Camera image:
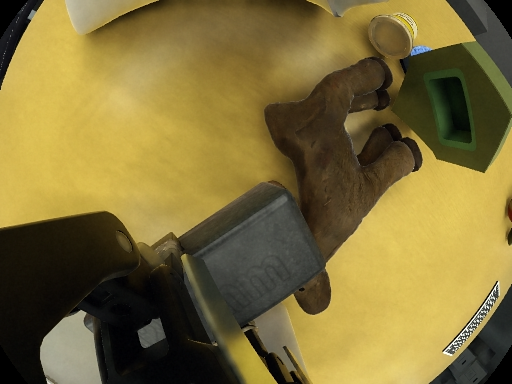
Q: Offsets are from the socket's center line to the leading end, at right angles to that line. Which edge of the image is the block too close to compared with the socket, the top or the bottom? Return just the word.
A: bottom

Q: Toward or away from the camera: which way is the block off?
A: Toward the camera

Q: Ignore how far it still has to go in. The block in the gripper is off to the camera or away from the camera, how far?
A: To the camera, 2.8 mm.

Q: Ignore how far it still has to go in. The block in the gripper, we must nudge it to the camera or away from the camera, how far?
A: Away from the camera, 2.8 mm.

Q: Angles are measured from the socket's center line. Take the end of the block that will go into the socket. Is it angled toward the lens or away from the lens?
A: Away from the lens

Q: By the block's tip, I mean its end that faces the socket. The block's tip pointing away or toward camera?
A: away

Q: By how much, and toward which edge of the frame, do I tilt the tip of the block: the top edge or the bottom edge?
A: 8° toward the bottom edge
